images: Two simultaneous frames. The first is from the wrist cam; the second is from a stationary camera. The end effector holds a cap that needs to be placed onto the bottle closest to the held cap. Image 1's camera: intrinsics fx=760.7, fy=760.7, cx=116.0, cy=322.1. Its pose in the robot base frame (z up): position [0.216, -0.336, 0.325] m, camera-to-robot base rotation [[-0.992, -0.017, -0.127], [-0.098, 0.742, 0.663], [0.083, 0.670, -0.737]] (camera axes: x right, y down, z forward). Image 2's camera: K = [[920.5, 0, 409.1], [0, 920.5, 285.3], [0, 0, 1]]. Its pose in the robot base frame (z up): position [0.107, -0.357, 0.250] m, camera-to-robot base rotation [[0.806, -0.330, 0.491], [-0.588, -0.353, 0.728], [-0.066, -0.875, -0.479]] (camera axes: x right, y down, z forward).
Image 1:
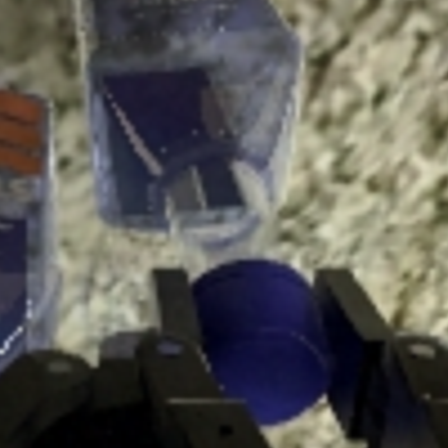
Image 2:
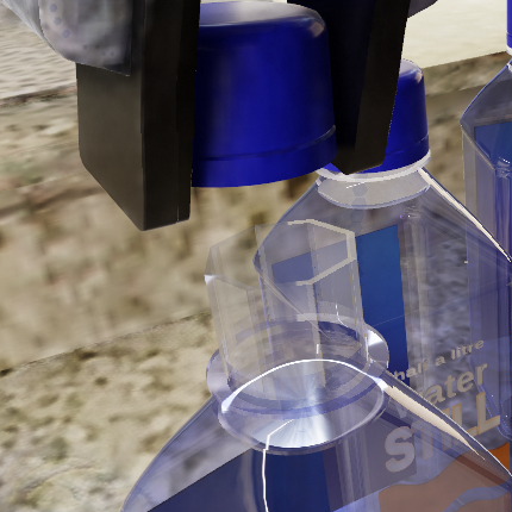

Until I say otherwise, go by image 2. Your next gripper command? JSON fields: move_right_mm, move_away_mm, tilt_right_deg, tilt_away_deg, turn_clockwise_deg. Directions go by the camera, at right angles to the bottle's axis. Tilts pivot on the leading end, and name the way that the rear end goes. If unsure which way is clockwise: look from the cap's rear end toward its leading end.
{"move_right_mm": 4.5, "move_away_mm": -5.0, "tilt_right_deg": -3, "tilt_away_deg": -4, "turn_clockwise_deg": 0}
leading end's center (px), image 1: (245, 312)
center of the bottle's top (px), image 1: (229, 248)
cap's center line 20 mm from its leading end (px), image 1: (257, 378)
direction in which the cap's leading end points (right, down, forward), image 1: [0.00, -0.69, 0.72]
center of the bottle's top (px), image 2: (281, 252)
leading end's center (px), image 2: (238, 156)
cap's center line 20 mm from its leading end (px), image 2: (225, 28)
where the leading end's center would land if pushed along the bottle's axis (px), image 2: (252, 243)
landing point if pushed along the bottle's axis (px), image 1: (232, 270)
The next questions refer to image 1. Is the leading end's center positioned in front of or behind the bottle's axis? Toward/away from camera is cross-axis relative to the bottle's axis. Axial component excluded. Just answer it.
behind
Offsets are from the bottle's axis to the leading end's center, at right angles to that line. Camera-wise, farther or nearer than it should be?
Farther
